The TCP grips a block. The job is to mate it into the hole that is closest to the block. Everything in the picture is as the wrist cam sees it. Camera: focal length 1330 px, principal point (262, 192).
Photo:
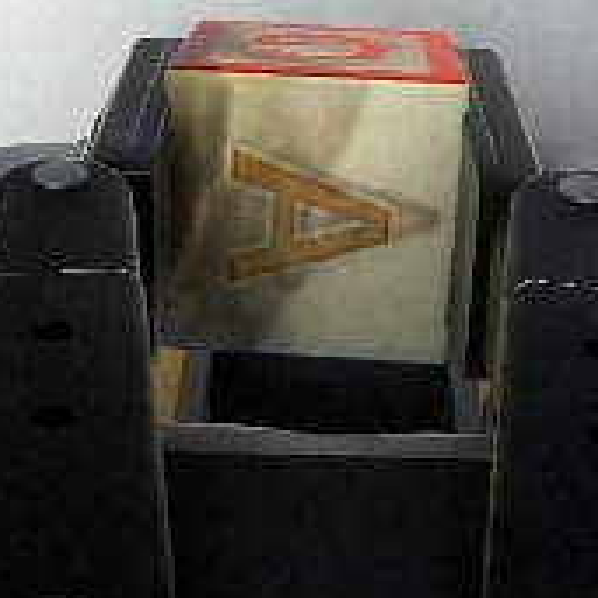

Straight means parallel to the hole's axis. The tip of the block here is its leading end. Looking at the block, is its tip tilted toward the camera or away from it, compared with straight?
toward

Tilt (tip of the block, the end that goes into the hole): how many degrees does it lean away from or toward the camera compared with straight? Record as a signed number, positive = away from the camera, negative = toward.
-15°

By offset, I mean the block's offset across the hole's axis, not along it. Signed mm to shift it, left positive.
-4.0 mm

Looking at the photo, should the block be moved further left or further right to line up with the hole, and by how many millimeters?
Further right, 4.0 mm

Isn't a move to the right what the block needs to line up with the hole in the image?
Yes

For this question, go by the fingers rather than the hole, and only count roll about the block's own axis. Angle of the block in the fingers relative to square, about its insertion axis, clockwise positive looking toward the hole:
+2°

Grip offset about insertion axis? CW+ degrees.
+2°

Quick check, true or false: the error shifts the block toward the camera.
False

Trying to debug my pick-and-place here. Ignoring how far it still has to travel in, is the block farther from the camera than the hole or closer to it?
Farther

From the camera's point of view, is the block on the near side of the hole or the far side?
The far side.
